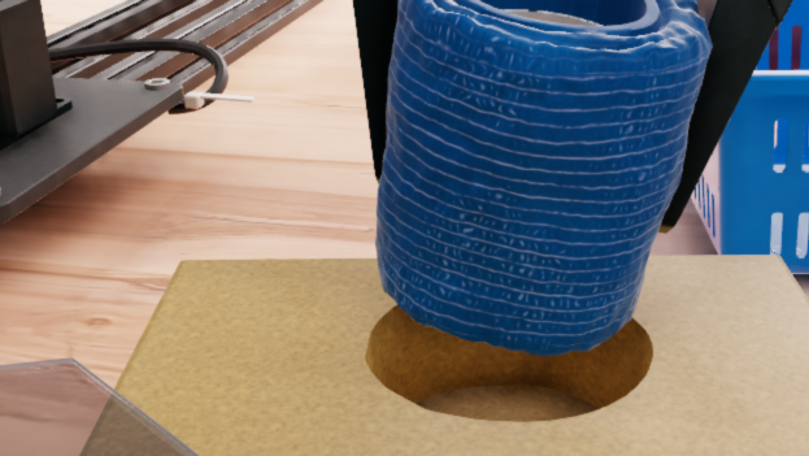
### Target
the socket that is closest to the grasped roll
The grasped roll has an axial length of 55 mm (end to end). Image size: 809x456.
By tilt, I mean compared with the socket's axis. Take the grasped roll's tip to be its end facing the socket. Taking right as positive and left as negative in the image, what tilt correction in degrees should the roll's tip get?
8°
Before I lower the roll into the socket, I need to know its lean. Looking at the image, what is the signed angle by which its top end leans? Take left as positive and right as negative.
-8°
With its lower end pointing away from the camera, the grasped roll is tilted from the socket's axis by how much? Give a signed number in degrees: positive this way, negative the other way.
6
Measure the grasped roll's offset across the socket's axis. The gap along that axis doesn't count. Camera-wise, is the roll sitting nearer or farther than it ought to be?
farther
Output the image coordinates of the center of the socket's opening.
(506, 341)
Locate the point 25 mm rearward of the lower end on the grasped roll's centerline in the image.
(527, 159)
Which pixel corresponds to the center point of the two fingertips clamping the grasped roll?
(518, 205)
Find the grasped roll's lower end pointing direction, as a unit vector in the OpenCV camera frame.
[-0.10, 0.86, 0.51]
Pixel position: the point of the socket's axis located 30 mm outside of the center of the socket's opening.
(508, 187)
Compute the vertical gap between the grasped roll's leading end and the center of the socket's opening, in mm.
9
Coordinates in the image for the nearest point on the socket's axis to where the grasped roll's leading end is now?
(507, 296)
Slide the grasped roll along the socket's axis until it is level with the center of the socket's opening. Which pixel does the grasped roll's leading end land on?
(505, 325)
